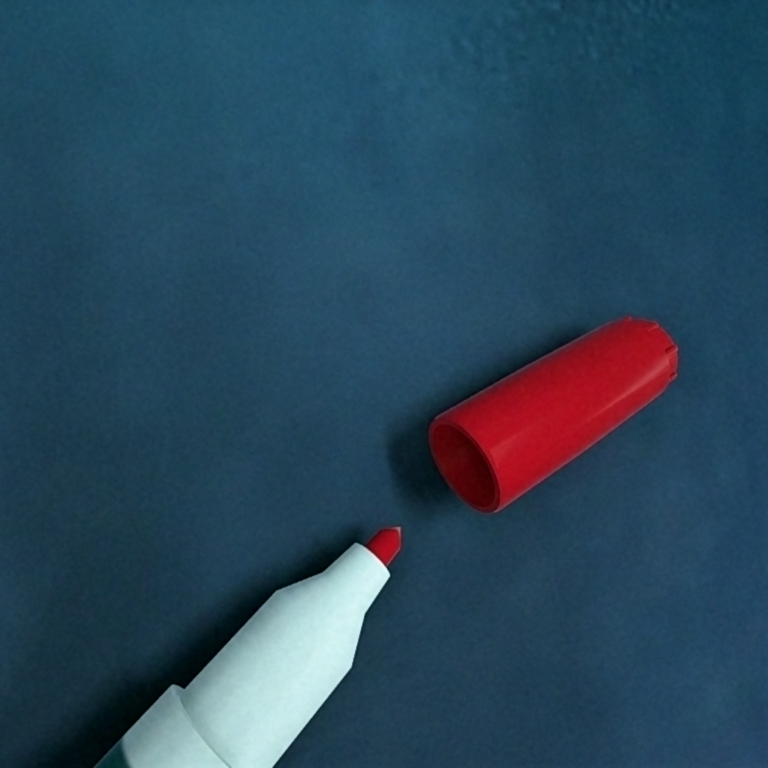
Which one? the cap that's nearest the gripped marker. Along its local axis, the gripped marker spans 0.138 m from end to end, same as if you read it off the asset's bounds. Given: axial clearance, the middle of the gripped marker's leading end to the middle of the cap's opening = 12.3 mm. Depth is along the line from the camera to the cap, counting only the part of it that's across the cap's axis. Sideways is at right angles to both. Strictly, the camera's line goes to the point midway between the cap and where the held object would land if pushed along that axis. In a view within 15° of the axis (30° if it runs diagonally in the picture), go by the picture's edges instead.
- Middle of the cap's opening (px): (462, 465)
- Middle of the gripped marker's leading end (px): (400, 526)
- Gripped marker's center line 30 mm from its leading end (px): (247, 704)
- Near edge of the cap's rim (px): (480, 453)
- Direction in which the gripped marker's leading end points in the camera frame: [0.65, -0.62, 0.44]
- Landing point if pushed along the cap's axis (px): (462, 486)
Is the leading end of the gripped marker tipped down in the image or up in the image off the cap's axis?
Up
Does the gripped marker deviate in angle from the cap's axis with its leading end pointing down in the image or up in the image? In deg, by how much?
Up, 15°
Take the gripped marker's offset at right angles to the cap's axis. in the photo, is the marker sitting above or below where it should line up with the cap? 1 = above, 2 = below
2
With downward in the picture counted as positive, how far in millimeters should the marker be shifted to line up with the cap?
-2.7 mm
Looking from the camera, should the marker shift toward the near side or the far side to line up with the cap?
Near side
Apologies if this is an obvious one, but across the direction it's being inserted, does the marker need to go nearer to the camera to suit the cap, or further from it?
nearer
